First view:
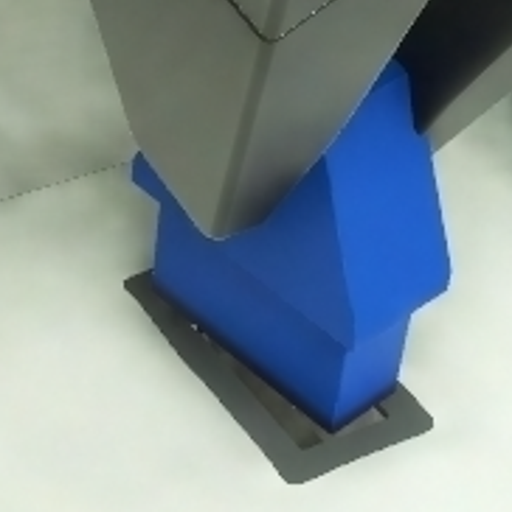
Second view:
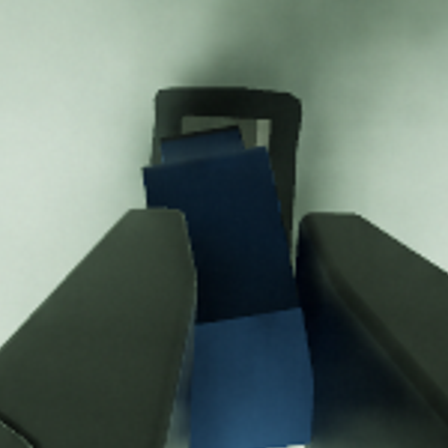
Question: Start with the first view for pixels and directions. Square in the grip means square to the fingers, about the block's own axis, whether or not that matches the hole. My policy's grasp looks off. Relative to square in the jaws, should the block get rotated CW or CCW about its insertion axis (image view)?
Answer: CW
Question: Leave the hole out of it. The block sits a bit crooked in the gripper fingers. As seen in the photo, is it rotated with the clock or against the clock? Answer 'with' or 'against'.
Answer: against
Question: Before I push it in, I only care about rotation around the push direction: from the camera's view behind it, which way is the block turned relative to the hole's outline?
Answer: Counterclockwise
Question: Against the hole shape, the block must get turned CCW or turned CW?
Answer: CW
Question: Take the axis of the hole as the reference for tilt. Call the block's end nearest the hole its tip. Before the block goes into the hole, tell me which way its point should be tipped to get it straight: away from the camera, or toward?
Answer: Toward
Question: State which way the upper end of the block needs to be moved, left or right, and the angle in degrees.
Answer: Left, 2.1 degrees
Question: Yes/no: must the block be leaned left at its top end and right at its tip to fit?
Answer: yes
